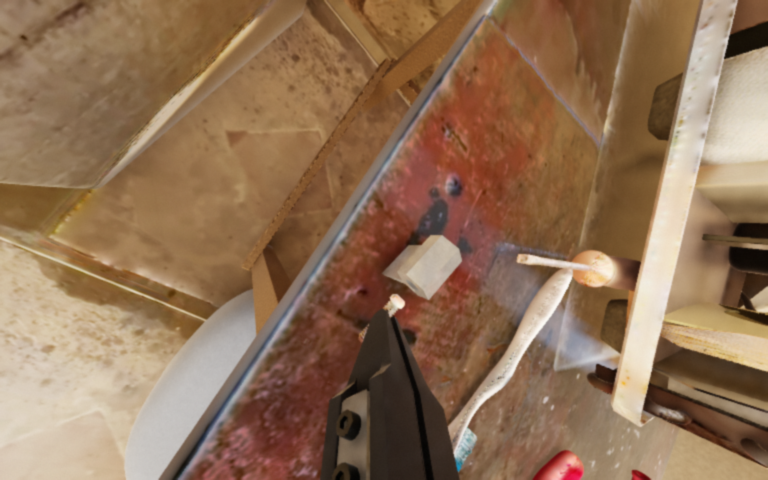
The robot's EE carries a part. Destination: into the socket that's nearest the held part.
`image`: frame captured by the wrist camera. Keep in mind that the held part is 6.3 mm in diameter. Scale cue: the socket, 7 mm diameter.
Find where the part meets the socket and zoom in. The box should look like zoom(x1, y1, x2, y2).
zoom(330, 250, 450, 370)
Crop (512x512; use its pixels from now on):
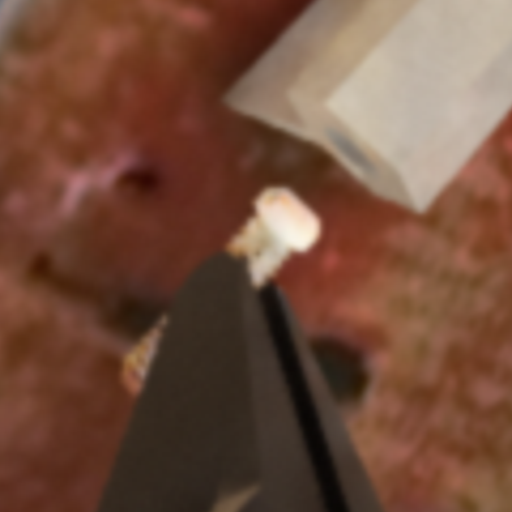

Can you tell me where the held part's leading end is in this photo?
(301, 203)

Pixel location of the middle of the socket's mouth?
(351, 152)

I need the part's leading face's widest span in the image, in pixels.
68 px

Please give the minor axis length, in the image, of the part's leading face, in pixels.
9 px

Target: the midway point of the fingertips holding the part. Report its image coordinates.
(239, 248)

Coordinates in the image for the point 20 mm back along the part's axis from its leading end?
(159, 360)

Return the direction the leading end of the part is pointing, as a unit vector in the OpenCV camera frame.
[0.67, -0.75, -0.01]

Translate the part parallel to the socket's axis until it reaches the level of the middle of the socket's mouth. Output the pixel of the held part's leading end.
(352, 145)

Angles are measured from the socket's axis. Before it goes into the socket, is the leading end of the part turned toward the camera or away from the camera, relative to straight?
toward
